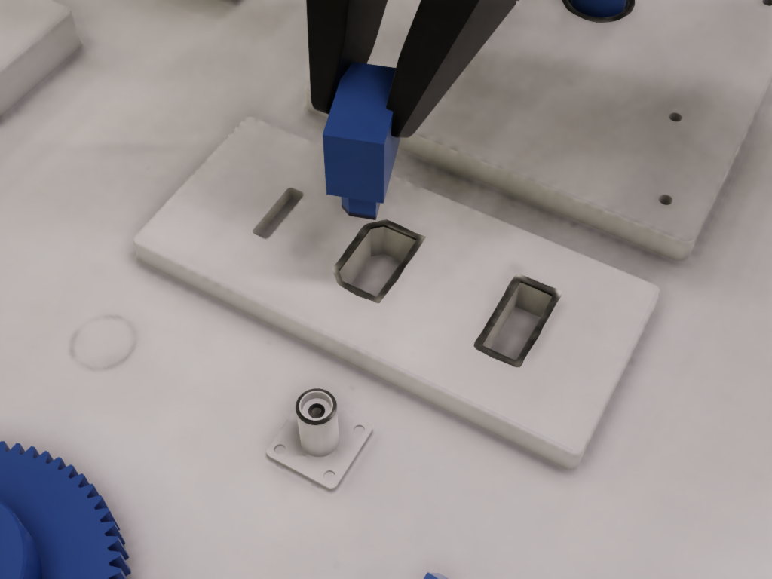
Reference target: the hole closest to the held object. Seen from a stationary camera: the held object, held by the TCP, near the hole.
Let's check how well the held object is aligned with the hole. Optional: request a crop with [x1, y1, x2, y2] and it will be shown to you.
[170, 70, 510, 410]
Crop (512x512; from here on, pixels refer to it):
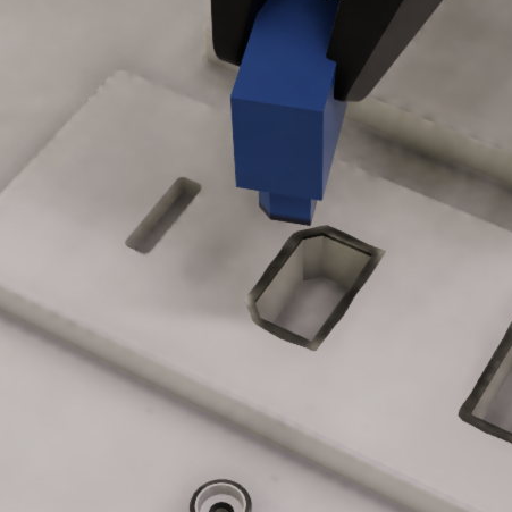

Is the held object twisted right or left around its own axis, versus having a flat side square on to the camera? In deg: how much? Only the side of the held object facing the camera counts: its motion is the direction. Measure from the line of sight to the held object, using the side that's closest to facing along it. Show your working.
Across its bottom, its midline runs from (268, 173) to (322, 182)
Square to the camera, that would run from (267, 178) to (322, 177)
So it's rolled about 12° left
Answer: Left, 12°

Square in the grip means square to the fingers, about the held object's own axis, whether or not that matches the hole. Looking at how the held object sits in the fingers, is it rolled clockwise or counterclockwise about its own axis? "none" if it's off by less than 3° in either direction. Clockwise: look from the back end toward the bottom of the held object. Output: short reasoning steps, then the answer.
Across its bottom, its midline runs from (268, 173) to (322, 182)
Square in the fingers, that would run from (270, 168) to (319, 187)
So it's rolled about 14° counterclockwise
Answer: Counterclockwise

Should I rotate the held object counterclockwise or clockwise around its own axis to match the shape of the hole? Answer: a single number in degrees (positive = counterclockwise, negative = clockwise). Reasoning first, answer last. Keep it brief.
Across its bottom, its midline runs from (268, 173) to (322, 182)
Matched to the hole, that would run from (271, 167) to (319, 188)
So it's rolled about 18° counterclockwise
Answer: -18

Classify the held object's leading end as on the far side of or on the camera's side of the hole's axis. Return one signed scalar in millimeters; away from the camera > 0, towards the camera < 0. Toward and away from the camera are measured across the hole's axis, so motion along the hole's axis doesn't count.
1.1

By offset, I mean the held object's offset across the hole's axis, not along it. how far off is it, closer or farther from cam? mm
farther, 1.1 mm

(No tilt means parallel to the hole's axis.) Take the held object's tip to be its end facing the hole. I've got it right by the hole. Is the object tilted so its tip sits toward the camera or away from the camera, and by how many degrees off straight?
Tip away from the camera, 2°

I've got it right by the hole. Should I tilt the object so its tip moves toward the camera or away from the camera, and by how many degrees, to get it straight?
Tip toward the camera, 2°
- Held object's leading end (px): (295, 177)
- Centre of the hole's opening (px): (310, 282)
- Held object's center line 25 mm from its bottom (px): (293, 52)
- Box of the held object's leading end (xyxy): [260, 135, 331, 225]
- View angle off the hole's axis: 38°
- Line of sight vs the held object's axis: 41°
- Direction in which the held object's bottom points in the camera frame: [-0.01, 0.57, 0.82]
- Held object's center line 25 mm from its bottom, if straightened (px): (292, 48)
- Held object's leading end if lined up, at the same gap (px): (310, 183)
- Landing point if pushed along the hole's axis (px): (297, 277)
